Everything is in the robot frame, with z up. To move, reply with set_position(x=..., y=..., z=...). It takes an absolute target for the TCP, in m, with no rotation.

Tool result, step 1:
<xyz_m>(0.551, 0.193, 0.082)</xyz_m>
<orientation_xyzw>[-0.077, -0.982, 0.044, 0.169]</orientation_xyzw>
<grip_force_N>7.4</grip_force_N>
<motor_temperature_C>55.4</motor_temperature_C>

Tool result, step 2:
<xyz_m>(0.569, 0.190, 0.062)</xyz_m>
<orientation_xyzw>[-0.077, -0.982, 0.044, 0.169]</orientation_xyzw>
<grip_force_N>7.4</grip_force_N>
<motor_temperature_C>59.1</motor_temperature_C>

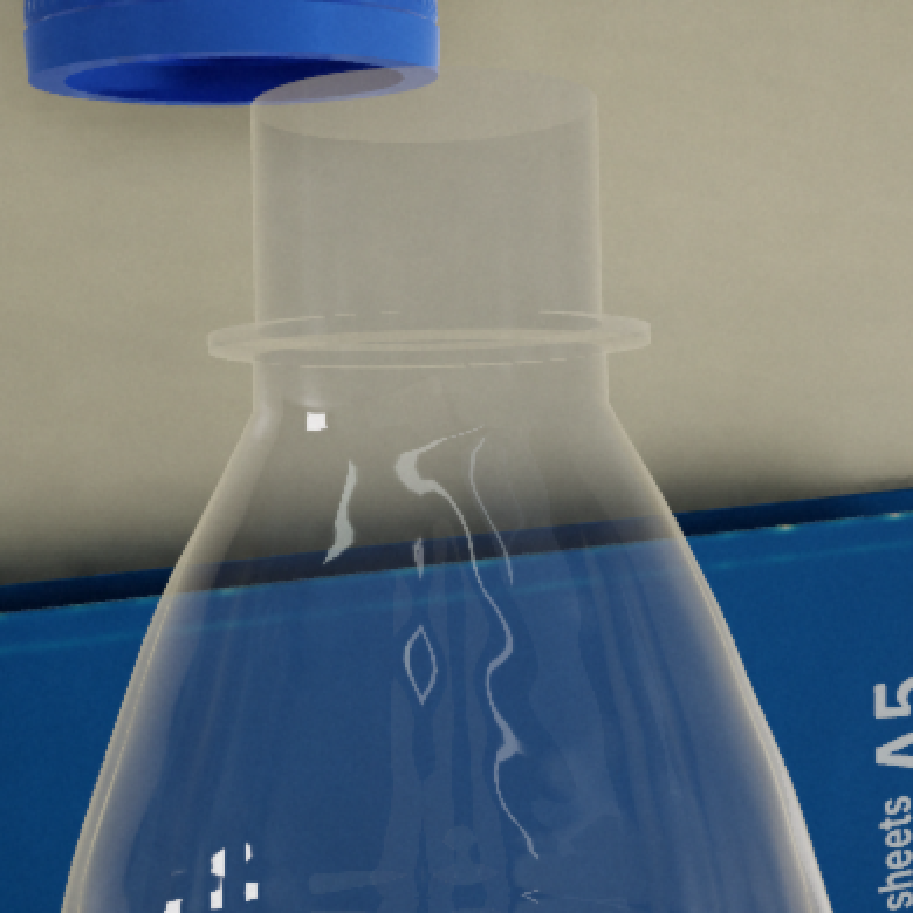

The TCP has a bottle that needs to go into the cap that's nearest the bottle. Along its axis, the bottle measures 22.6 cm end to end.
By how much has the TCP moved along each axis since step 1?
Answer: (0.018, -0.003, -0.020)
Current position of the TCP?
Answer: (0.569, 0.190, 0.062)
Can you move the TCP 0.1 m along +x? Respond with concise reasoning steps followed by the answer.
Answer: Now at (0.569, 0.190, 0.062)
Move by (0.100, 0.000, 0.000)
x: 0.569 + 0.100 = 0.669
y: 0.190 + 0.000 = 0.190
z: 0.062 + 0.000 = 0.062
=> set_position(x=0.669, y=0.190, z=0.062)
